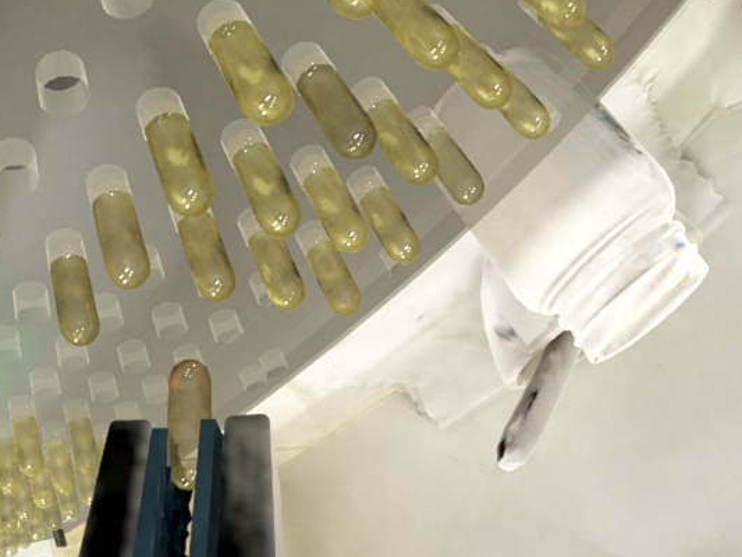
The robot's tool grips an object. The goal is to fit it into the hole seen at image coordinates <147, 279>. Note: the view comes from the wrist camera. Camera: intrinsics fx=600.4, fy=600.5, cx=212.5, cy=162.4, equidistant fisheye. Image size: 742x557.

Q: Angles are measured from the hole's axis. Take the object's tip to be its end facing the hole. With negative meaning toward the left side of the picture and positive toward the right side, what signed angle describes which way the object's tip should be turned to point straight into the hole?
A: -16°
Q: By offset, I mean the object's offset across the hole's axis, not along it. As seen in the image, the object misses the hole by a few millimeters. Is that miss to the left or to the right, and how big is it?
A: To the right, 2.8 mm
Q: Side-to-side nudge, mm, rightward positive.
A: -2.8 mm
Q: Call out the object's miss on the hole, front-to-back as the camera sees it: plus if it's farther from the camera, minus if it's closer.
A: -7.9 mm
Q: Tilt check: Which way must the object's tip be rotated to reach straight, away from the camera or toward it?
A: The tip must be rotated 3° toward the camera.
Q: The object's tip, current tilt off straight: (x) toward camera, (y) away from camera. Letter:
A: y
